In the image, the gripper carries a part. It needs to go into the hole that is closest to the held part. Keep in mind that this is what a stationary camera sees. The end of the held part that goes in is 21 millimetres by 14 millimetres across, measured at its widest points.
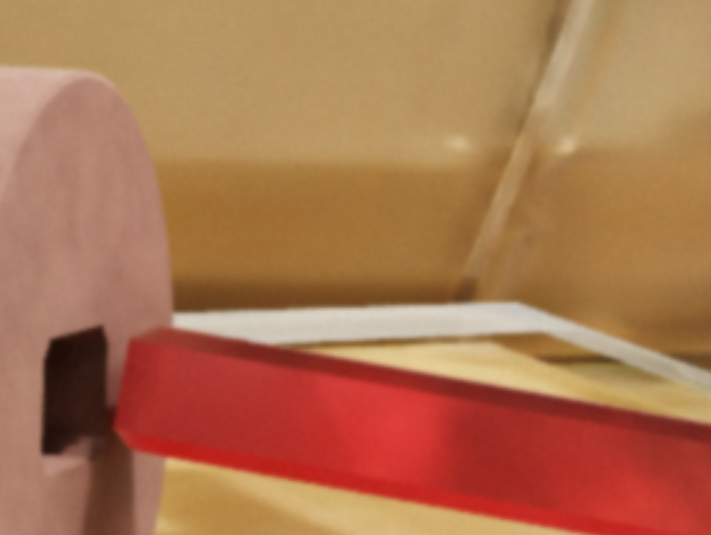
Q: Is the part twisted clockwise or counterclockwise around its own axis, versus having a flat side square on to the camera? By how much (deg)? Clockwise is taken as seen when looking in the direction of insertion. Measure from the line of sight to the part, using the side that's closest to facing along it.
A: counterclockwise, 1.4 deg

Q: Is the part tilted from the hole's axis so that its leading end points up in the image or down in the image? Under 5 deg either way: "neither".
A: up

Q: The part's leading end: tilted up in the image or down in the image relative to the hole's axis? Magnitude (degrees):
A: up, 6.5 deg

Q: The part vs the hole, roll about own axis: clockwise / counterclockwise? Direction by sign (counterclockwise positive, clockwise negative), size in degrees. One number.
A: -7.1

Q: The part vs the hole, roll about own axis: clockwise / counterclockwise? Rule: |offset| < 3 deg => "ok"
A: clockwise

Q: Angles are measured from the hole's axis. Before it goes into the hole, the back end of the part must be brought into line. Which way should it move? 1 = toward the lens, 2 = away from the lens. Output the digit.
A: 1

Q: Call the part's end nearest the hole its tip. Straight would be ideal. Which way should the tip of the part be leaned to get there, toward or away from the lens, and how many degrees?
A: Away from the lens, 1.7°

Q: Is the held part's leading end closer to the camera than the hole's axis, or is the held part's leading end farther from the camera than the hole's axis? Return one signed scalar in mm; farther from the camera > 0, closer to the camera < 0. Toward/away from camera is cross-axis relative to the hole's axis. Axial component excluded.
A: 14
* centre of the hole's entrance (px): [75, 399]
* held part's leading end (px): [135, 384]
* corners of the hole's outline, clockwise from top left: [44, 340], [108, 323], [104, 456], [40, 477]
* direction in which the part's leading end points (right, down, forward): [-0.96, -0.17, 0.24]
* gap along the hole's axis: 2 mm
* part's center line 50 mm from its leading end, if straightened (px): [573, 412]
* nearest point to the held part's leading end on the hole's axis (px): [95, 400]
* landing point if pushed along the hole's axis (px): [116, 383]
